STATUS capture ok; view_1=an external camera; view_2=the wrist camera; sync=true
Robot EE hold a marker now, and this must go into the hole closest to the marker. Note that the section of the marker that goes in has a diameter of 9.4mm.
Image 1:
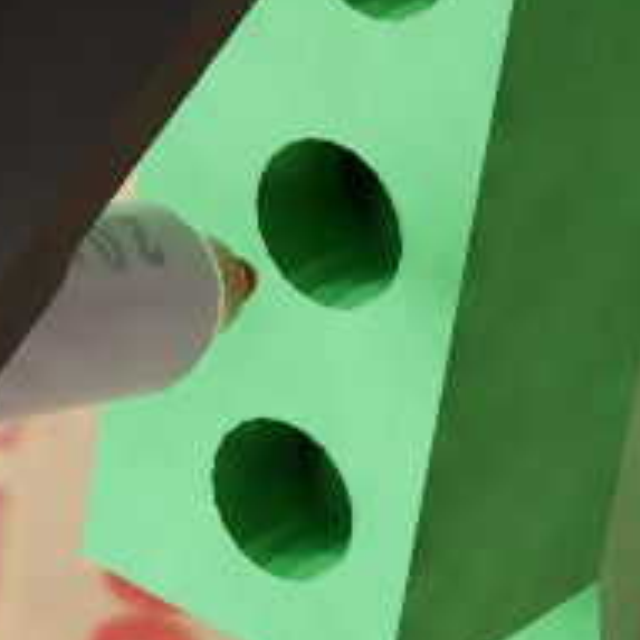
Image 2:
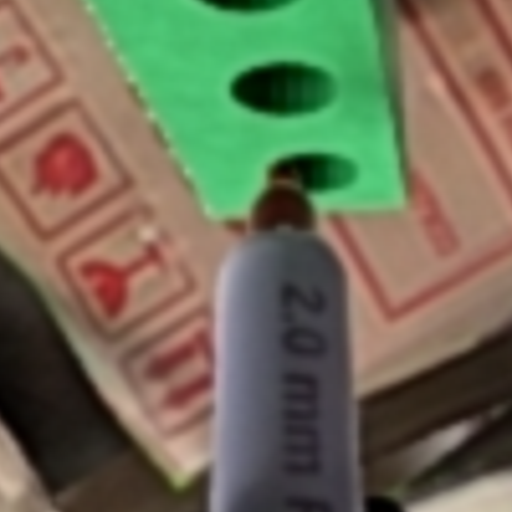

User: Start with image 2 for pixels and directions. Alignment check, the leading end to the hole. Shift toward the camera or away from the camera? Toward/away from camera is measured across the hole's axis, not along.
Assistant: Toward
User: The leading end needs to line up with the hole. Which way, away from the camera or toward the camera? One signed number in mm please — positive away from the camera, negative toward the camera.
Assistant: -1.9
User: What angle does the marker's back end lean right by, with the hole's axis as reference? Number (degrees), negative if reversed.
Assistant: 0.6
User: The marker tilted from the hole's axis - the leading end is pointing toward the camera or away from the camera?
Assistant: Away
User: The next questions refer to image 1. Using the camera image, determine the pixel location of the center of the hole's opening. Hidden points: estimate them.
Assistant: (328, 224)
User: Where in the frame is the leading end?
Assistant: (248, 278)
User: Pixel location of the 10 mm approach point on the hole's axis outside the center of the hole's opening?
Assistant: (258, 262)
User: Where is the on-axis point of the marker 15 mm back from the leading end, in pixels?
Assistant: (160, 292)
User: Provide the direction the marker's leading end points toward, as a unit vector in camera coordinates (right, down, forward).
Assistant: [0.45, -0.14, 0.88]
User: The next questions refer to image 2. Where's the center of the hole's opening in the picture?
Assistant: (285, 90)
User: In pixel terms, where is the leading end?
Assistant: (282, 162)
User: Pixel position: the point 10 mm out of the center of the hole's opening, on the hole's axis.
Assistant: (285, 156)
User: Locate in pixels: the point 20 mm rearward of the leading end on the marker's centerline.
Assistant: (283, 282)
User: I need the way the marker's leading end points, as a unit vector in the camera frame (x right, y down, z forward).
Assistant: [-0.02, -0.76, 0.65]
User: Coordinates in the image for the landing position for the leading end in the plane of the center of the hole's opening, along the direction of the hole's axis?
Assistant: (282, 97)
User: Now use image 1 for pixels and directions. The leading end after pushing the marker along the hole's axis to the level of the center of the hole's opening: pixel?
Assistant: (318, 240)
